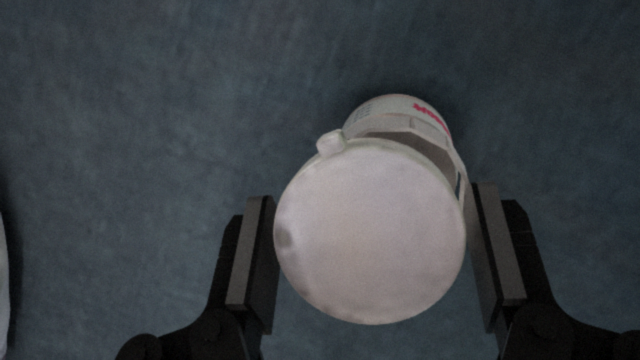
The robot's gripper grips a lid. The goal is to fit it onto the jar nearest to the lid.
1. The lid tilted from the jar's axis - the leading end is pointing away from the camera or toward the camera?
away

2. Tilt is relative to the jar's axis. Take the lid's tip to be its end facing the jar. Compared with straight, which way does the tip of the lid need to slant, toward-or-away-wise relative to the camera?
Toward the camera

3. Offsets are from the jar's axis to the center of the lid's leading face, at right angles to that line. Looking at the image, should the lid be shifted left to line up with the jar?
No

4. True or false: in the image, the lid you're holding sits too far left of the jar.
True

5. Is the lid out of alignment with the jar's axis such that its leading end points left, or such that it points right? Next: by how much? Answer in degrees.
left, 1 degree

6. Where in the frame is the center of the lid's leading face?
(368, 223)

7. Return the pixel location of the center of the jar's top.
(389, 198)

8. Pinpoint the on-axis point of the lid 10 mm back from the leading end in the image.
(367, 236)

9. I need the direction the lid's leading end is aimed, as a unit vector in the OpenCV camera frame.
[0.15, -0.27, 0.95]

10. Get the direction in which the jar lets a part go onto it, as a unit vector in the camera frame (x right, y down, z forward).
[0.18, -0.45, 0.88]

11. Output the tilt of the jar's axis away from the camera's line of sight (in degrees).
29 degrees

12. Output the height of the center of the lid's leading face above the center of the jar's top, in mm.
17.3 mm

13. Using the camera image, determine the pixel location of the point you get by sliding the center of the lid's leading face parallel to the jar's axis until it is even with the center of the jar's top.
(372, 196)

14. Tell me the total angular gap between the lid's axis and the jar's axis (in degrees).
11 degrees
